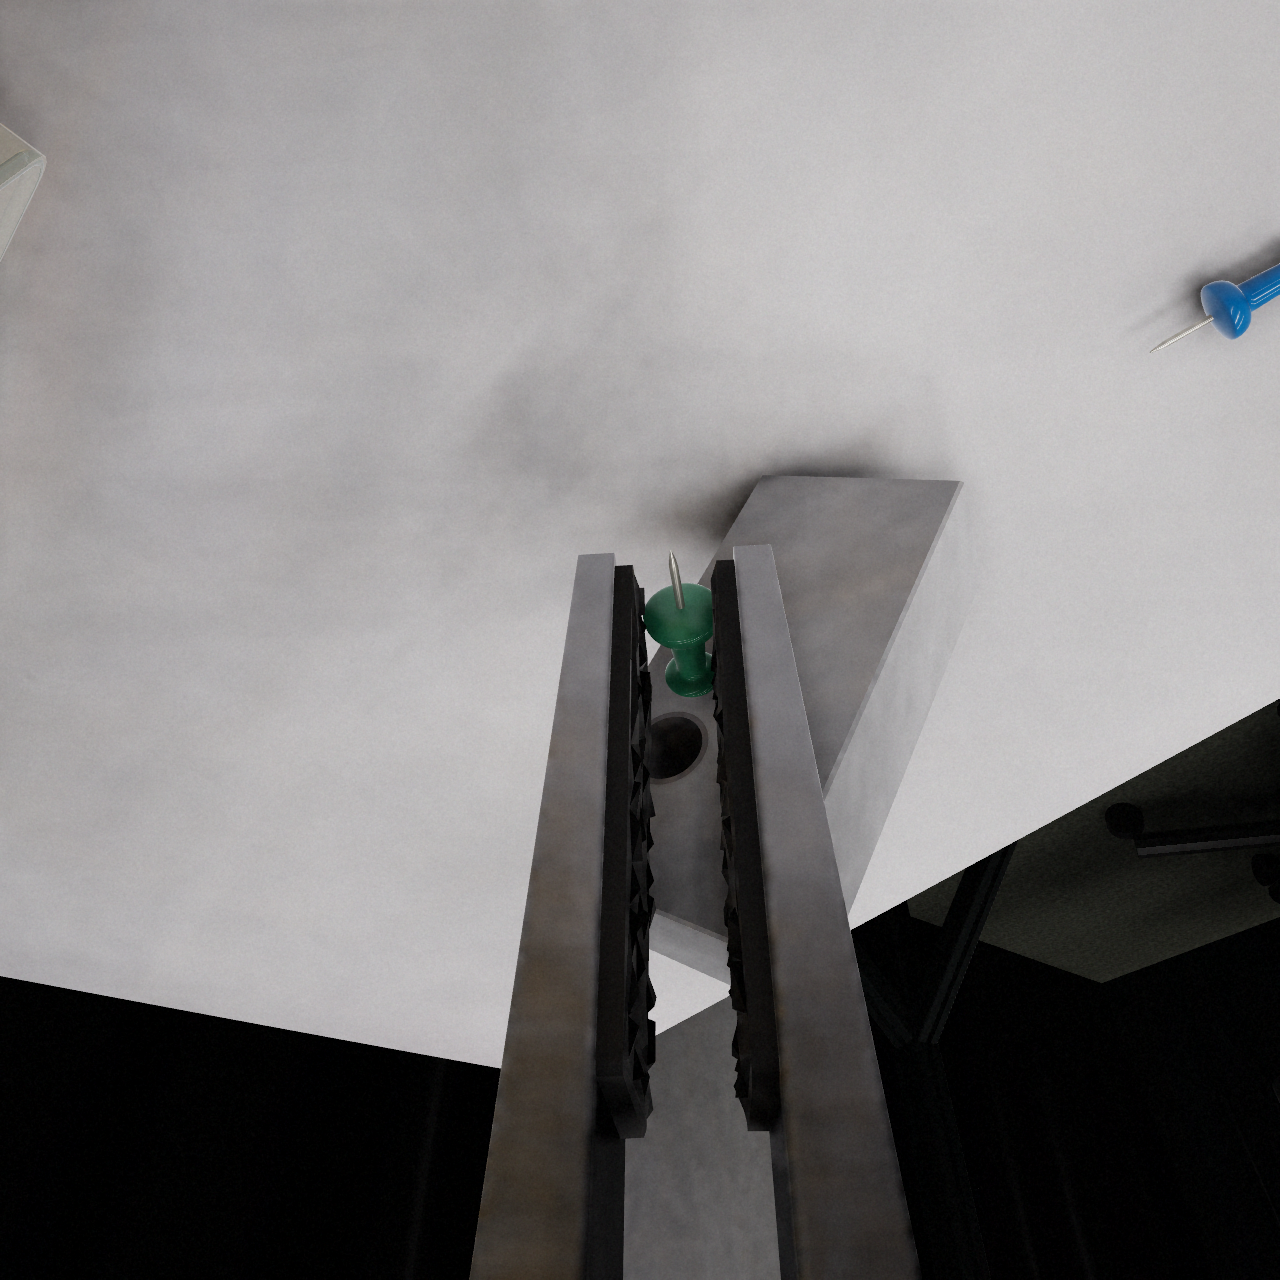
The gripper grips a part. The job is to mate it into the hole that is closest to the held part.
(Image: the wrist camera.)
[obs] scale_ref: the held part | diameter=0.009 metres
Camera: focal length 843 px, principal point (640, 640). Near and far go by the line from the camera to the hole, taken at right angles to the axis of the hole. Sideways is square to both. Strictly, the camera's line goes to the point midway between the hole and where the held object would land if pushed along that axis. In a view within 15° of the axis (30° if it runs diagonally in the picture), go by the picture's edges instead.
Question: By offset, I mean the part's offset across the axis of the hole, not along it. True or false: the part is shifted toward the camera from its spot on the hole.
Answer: True

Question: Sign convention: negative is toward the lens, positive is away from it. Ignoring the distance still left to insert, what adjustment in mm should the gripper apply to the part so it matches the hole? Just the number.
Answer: 5

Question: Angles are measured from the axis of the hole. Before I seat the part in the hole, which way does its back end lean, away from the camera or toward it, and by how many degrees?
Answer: Toward the camera, by 9 degrees.

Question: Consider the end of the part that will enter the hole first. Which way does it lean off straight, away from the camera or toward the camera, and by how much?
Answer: Away from the camera, 9°

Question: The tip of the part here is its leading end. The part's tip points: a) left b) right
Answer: a

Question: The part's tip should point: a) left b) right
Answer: b
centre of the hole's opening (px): (667, 747)
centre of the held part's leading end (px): (693, 675)
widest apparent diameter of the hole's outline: 73 px
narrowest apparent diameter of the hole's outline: 56 px
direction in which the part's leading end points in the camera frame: [0.16, 0.63, 0.76]
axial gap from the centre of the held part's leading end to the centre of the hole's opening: 15 mm
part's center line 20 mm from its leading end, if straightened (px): (629, 564)
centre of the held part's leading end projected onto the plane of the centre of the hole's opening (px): (730, 740)
